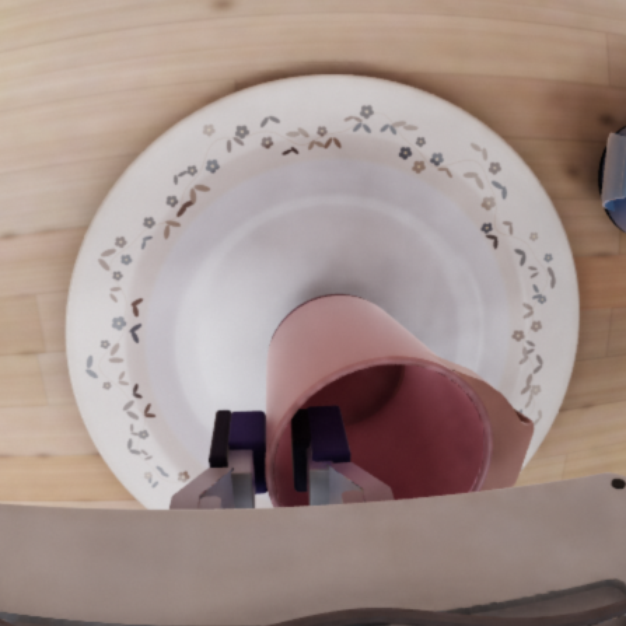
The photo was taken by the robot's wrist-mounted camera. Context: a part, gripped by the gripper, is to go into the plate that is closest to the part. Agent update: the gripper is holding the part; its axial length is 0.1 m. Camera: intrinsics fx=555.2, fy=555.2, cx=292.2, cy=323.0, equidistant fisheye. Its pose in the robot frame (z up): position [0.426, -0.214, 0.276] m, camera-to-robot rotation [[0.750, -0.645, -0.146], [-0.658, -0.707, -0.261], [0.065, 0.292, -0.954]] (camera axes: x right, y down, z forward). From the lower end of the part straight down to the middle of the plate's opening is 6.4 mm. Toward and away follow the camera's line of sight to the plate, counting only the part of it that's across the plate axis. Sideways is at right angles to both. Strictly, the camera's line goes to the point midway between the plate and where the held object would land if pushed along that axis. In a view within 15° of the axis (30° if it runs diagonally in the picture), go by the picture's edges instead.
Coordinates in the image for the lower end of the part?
[335, 360]

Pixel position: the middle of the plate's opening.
[336, 360]

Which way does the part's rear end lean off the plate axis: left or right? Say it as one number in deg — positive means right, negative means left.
1

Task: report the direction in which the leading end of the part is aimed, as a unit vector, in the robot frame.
[-0.02, 0.00, -1.00]

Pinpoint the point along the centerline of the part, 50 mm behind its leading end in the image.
[355, 403]

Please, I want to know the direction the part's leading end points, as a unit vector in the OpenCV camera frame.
[-0.08, -0.28, 0.96]

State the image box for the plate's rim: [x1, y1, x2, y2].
[73, 84, 571, 562]

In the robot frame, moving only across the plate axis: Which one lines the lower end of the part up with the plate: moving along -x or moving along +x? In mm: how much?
-x, 0.4 mm

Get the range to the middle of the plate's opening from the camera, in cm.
27.2 cm

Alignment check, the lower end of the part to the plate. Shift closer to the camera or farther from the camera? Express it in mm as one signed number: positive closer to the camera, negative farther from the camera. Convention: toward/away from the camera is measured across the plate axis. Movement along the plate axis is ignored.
-2.9

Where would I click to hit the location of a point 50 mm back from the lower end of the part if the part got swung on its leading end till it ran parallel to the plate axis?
[352, 405]

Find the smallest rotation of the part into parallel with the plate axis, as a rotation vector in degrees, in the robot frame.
[0, -1, 0]

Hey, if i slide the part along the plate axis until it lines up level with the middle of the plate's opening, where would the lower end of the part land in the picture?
[333, 355]
